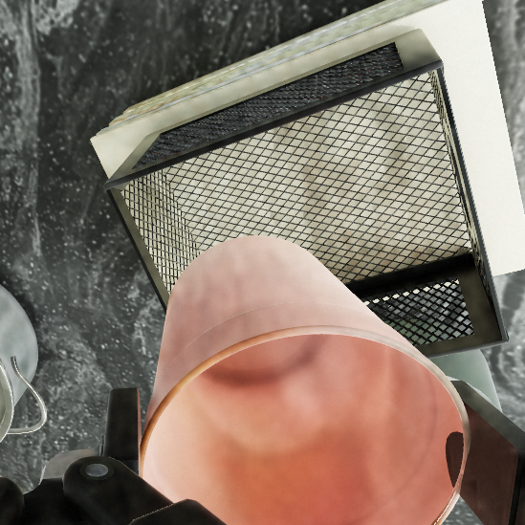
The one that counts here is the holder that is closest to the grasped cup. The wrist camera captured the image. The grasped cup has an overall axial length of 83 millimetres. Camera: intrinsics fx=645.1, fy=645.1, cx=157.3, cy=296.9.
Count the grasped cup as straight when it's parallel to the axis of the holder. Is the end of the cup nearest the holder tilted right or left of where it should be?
left
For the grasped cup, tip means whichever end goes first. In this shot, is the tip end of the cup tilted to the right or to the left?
It's tilted to the left.
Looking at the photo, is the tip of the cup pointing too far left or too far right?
It's pointing too far left.
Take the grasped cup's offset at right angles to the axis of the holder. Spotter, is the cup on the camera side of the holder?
No
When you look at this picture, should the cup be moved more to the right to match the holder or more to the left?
right
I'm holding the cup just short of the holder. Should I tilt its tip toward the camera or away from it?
Toward the camera.
